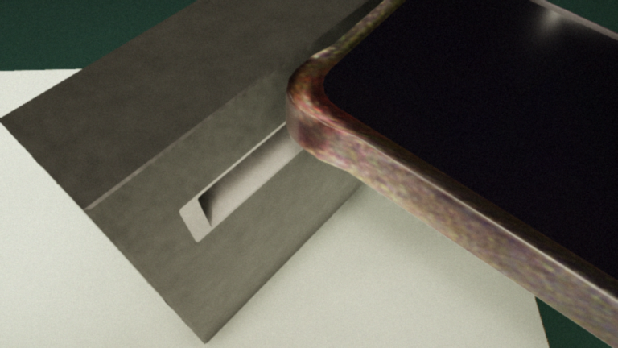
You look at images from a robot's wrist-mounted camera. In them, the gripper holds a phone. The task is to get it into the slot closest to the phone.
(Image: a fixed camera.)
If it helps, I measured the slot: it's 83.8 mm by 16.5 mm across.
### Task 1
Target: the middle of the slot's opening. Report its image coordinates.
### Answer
(302, 129)
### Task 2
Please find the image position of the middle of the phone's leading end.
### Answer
(360, 28)
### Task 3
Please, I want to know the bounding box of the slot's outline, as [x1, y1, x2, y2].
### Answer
[196, 44, 381, 227]
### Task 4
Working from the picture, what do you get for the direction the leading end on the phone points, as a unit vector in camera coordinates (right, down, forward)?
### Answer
[-0.79, -0.54, 0.30]
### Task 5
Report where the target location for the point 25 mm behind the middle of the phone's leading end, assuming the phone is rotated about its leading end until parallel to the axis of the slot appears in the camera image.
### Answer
(435, 62)
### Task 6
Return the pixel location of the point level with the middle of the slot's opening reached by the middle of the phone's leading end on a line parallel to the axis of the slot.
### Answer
(346, 21)
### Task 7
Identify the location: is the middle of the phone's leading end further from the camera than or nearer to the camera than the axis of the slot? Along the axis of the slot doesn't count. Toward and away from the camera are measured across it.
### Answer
Nearer
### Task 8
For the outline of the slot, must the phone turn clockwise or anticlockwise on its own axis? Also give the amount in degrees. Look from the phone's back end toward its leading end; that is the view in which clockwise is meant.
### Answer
1° anticlockwise
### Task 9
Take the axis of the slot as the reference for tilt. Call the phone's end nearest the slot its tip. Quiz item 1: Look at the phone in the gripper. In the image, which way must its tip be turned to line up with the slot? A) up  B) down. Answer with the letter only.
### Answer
B
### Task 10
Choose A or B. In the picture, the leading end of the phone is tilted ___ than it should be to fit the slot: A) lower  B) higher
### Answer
B
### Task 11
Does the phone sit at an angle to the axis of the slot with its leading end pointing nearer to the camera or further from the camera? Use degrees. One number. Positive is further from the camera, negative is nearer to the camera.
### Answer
-8
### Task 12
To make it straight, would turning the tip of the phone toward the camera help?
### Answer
No
